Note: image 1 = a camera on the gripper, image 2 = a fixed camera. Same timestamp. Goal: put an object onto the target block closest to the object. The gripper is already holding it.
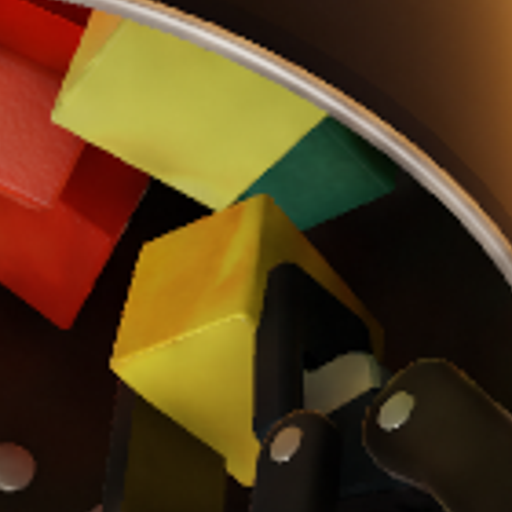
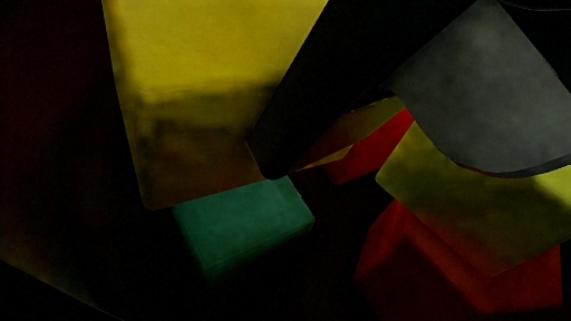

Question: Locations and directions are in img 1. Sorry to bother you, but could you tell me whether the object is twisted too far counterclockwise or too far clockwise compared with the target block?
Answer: Clockwise
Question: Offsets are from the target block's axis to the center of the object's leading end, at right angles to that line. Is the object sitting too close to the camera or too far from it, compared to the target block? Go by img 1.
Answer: Too far
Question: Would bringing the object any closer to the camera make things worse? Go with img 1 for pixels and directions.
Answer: No
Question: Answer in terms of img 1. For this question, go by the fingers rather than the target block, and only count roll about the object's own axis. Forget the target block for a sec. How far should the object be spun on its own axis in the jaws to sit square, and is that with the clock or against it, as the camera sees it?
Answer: 7 degrees against the clock
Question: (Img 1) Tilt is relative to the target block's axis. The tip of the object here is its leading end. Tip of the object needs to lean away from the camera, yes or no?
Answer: No
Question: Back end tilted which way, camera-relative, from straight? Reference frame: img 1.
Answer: Toward the camera.
